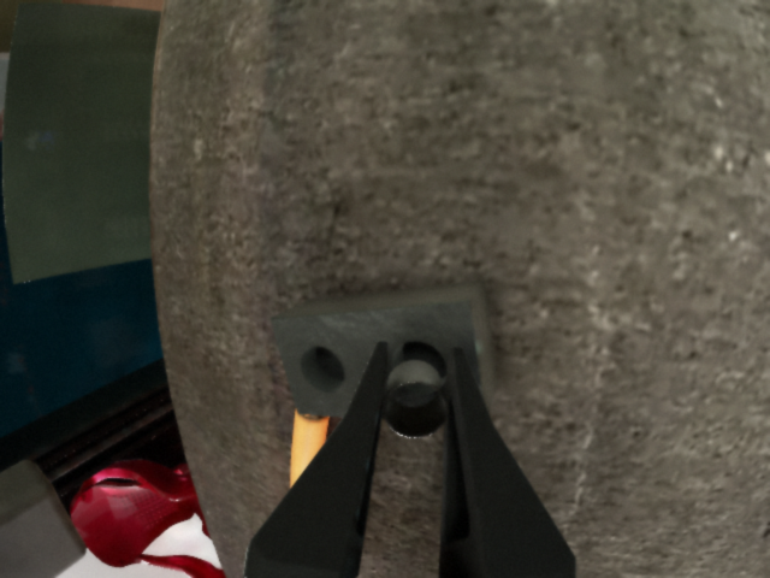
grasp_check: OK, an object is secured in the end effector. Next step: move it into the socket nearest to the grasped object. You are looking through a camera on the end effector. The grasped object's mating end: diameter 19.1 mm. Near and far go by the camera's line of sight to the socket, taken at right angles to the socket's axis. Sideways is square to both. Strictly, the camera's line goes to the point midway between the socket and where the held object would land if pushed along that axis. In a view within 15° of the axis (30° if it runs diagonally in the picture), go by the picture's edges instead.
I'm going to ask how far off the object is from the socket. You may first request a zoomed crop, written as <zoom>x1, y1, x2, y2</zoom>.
<zoom>340, 310, 490, 460</zoom>
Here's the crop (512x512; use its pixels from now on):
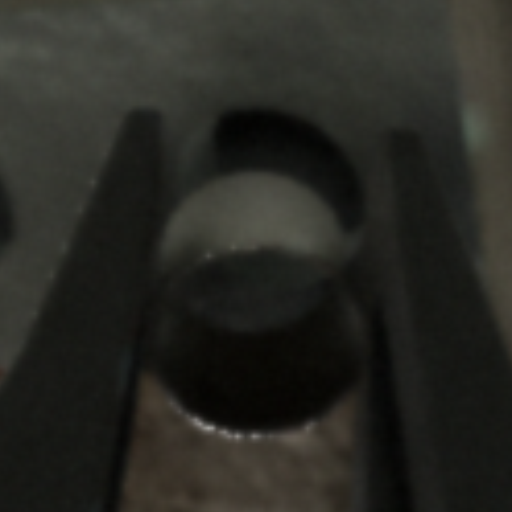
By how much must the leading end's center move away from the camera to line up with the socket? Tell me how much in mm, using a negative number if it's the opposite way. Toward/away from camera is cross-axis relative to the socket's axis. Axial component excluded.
-4
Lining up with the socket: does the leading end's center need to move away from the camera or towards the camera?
towards
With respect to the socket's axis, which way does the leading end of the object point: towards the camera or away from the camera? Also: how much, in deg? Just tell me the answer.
away, 15 degrees
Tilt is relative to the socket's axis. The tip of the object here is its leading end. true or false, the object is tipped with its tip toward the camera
false
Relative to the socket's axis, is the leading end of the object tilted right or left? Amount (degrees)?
left, 15 degrees
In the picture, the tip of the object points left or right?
left
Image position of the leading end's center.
(252, 256)
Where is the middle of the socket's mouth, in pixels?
(267, 200)
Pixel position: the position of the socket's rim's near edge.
(319, 129)
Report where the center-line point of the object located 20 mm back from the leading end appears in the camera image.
(259, 343)
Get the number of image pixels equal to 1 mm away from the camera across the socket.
8.1
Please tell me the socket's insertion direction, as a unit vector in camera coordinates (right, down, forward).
[0.39, -0.25, 0.89]
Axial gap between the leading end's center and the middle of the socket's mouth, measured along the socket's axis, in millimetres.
4 mm
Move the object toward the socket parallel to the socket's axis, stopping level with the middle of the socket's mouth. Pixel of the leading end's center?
(264, 240)
